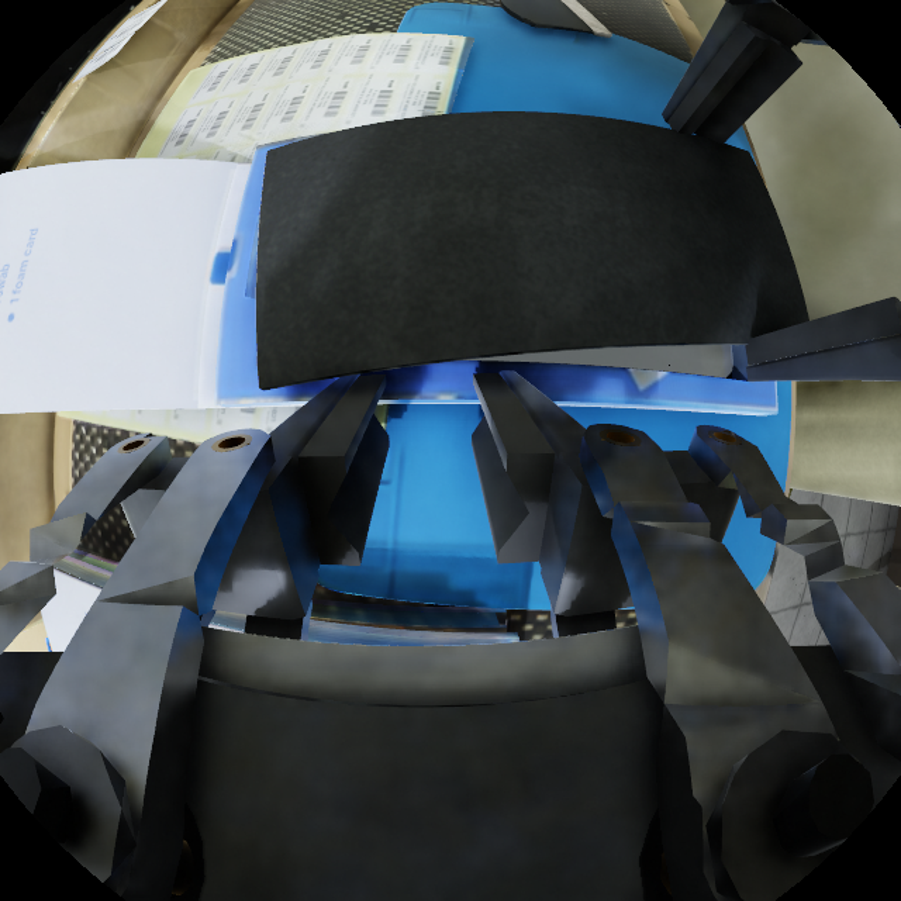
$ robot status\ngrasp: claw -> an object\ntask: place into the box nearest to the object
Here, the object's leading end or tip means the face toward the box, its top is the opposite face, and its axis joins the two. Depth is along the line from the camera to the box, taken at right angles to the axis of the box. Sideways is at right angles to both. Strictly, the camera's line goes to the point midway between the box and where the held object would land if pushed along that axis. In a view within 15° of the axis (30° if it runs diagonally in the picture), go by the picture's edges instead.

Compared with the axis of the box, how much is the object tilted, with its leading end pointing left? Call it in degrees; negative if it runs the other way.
-2
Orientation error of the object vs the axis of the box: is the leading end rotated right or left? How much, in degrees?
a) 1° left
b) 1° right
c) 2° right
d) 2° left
c
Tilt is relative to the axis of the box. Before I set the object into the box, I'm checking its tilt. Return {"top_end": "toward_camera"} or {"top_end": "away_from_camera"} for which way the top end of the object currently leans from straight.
{"top_end": "toward_camera"}
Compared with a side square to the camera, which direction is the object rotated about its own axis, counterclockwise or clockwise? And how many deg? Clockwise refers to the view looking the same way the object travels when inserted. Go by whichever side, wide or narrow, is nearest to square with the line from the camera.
Counterclockwise, 34°
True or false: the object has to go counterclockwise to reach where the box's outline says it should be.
False.
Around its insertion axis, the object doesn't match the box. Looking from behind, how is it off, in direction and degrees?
Counter-clockwise by 7°
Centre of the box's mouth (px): (537, 242)
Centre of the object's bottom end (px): (572, 211)
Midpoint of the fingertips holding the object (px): (713, 245)
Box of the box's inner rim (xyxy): [247, 146, 754, 380]
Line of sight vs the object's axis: 38°
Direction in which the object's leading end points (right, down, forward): [0.01, -0.04, 1.00]
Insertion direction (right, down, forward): [-0.03, -0.03, 1.00]
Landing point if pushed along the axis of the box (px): (550, 246)
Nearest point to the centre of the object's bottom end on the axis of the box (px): (556, 206)
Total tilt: 3°
